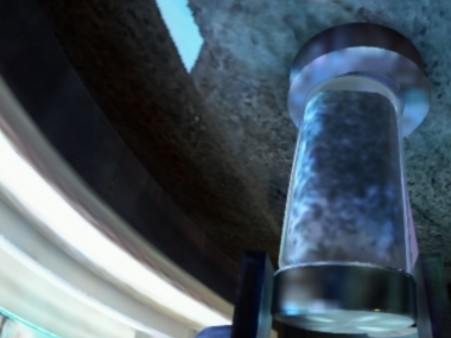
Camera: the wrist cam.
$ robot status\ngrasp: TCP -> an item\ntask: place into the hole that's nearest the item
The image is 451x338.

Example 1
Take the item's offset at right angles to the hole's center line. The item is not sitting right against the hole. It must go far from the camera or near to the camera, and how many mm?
Far from the camera, by 12.7 mm.
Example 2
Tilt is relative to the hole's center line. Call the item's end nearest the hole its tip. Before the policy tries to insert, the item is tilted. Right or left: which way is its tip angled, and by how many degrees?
Right, 5 degrees
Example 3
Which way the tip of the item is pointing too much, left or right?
It points too much to the right.
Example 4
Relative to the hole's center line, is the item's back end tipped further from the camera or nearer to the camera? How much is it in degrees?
1° further
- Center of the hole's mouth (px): (359, 106)
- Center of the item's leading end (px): (351, 107)
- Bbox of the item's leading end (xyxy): [304, 71, 398, 137]
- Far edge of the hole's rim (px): (362, 136)
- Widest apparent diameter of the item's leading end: 94 px
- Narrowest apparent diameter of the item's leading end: 65 px
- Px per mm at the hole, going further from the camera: 1.4
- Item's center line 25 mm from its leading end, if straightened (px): (354, 152)
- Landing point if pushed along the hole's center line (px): (350, 87)
